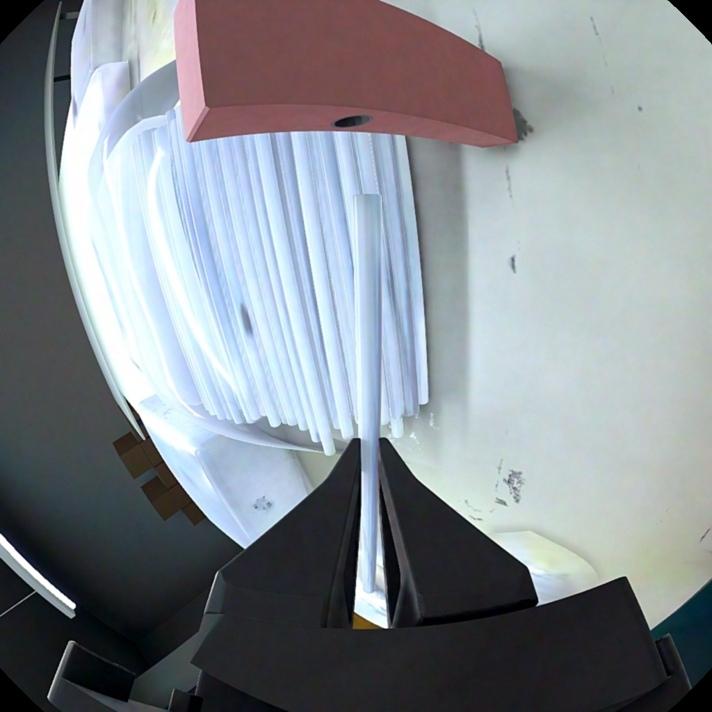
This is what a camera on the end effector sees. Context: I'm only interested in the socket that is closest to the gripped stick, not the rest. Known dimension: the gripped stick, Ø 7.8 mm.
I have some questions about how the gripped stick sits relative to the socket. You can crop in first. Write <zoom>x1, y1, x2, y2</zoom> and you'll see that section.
<zoom>280, 90, 490, 300</zoom>
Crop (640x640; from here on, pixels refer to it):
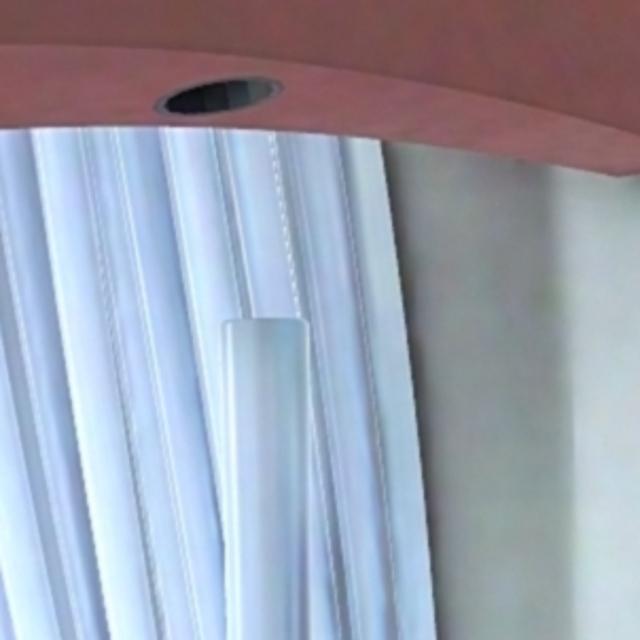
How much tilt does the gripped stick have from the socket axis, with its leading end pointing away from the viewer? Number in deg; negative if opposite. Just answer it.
-1
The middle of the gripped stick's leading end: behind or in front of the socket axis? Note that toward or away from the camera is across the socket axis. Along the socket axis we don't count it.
Behind
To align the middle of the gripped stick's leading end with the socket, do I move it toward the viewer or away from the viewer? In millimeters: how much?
4 mm toward
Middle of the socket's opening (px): (218, 97)
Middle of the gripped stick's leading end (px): (263, 319)
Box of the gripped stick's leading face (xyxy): [218, 317, 307, 322]
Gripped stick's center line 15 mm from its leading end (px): (267, 487)
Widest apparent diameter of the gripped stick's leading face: 89 px
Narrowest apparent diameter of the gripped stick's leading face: 4 px
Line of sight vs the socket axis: 73°
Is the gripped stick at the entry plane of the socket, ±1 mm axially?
No
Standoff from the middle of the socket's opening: 20 mm
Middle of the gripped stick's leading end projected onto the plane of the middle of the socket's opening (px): (224, 110)
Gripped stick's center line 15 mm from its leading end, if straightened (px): (291, 485)
